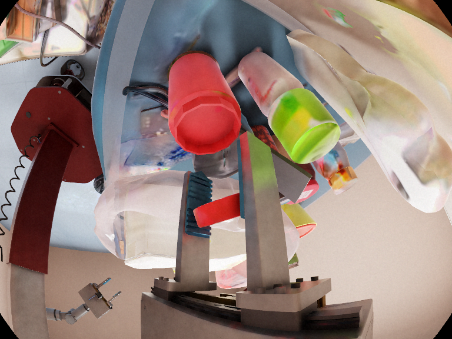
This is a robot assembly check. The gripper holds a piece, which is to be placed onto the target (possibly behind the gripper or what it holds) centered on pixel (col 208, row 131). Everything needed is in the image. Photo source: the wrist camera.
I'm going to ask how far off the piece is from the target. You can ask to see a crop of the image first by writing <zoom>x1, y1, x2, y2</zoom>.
<zoom>140, 60, 340, 260</zoom>
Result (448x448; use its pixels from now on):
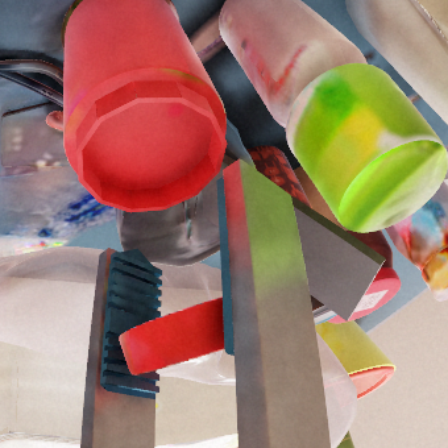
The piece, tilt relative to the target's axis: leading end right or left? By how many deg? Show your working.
Leading end at [197, 311]
10 mm back along its center line: [208, 345]
If it were straight, that would be at [206, 343]
The difference has a component of 1.8 px right
At about 3.58 px/mm, that's 1.8 / 3.58 = 0.5 mm
Its rear end leans asin(0.5 / 10) = 3° that way, so its leading end points left
Answer: 3° left
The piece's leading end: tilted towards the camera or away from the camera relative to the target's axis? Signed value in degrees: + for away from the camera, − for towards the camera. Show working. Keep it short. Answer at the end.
If it were straight, the piece would be seen about 64° from end-on
It's seen about 85° from end-on
Its rear end leans 85 - 64 = 21° away from the camera, so its leading end points towards the camera
Answer: -21
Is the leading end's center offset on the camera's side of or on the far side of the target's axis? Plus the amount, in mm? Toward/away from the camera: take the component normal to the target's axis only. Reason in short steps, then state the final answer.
Leading end at [197, 311], target at [152, 160]
Gap along the axis ≈ 31.1 mm
Pushed straight on, it lands at [175, 228]
Its miss has a component of 71.4 px away from the camera
Scale that way ≈ 2.26 px/mm
Offset = 71.4 / 2.26 = 31.6 mm
Answer: 31.6 mm to the far side
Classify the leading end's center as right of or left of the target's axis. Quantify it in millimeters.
1.4 mm right
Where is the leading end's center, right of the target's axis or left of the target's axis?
Right
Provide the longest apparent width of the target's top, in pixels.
150
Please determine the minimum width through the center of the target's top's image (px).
111
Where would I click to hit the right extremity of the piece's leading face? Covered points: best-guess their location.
[275, 286]
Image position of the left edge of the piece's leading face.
[119, 336]
